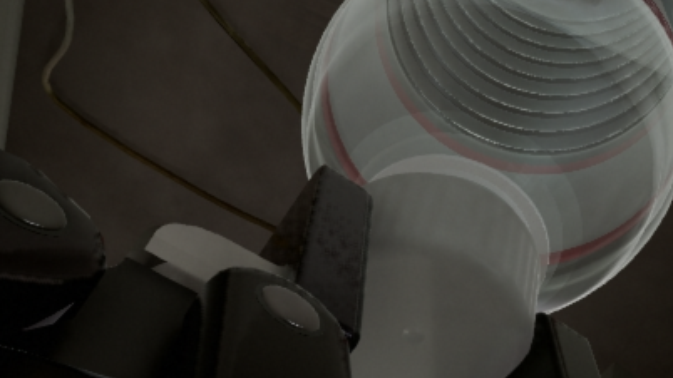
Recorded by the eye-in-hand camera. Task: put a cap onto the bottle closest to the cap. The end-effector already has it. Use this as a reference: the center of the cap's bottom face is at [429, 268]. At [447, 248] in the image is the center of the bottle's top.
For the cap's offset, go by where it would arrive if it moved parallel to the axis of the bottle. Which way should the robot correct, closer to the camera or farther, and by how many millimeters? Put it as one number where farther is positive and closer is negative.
+8 mm
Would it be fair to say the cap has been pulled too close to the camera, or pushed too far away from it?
pulled
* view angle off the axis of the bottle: 36°
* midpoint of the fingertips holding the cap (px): [405, 319]
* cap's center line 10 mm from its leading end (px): [416, 319]
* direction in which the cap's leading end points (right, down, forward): [0.12, -0.58, 0.80]
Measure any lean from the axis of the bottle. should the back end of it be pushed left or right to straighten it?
left
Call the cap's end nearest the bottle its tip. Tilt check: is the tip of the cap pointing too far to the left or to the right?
left
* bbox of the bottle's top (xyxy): [348, 158, 547, 329]
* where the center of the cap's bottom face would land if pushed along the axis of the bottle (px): [456, 198]
